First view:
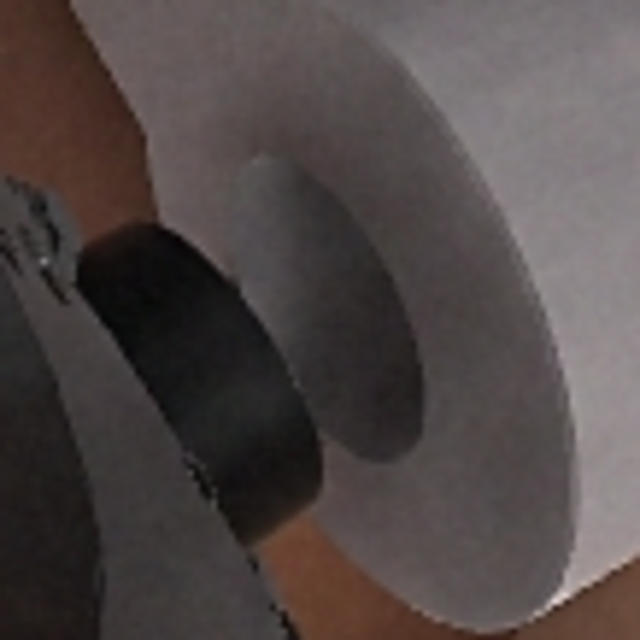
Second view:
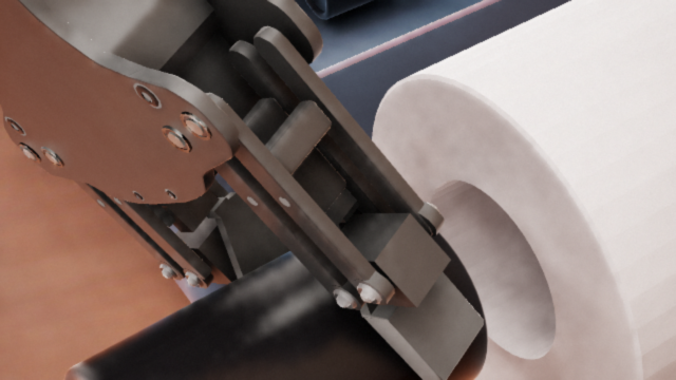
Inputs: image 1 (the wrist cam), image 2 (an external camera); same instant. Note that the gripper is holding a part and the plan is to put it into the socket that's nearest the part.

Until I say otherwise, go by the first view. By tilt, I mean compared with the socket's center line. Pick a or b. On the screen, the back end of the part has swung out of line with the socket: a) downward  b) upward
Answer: a
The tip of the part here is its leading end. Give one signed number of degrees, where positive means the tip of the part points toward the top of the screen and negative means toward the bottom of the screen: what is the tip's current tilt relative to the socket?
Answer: 7
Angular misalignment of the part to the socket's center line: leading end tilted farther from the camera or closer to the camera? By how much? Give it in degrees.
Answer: 0°
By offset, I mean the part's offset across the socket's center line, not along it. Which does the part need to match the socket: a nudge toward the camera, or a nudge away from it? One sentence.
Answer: It needs a nudge away from the camera.
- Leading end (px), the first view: (212, 365)
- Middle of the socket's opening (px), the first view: (318, 313)
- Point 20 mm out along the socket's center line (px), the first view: (189, 376)
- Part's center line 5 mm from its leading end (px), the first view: (181, 386)
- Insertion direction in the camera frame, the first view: [0.87, -0.41, 0.29]
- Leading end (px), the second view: (419, 293)
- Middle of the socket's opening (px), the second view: (489, 270)
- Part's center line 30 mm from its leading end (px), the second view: (308, 356)
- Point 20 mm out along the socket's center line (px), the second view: (416, 311)
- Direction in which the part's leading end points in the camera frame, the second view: [0.79, -0.38, 0.49]
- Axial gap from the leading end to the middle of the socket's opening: 17.5 mm
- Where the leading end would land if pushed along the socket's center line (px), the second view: (483, 258)
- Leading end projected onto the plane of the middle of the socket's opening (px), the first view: (327, 310)
